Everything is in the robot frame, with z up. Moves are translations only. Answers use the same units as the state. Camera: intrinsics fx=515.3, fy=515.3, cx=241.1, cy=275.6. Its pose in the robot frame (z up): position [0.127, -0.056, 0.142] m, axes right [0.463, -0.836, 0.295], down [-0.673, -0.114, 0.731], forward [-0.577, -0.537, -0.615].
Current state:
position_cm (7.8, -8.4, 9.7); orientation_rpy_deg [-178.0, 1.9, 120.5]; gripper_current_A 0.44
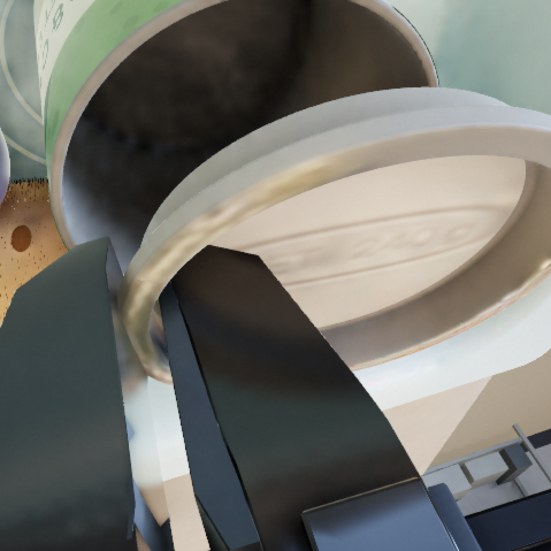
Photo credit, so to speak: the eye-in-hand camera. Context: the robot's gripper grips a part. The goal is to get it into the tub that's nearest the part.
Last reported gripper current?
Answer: 0.44 A
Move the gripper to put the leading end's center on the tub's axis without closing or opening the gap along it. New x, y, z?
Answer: (7.6, -7.7, 9.7)
